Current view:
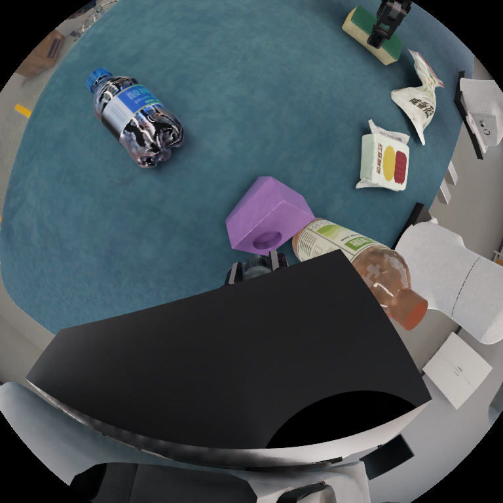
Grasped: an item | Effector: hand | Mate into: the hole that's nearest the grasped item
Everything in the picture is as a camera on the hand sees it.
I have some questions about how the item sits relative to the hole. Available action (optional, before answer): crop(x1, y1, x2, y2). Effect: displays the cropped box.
crop(180, 200, 280, 300)
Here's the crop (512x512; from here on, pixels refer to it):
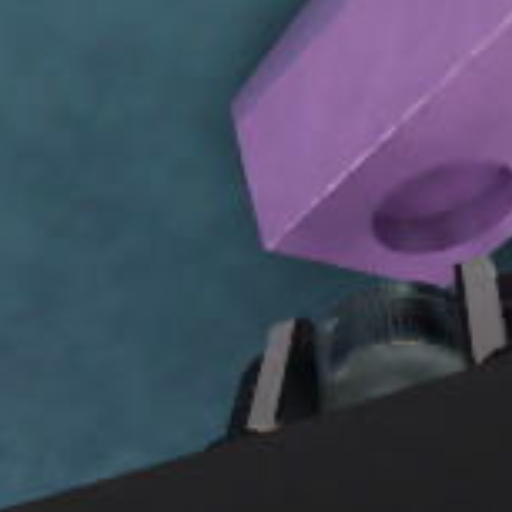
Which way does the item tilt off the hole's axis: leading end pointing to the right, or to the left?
Right
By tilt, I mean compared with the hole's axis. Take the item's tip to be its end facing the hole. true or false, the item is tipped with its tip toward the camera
false
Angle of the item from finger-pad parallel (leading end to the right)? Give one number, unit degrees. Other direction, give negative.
0
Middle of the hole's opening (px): [446, 209]
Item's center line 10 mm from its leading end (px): [402, 378]
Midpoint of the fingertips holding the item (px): [397, 346]
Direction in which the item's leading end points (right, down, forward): [-0.05, -0.64, 0.77]
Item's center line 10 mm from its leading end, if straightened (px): [412, 387]
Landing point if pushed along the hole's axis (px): [364, 232]
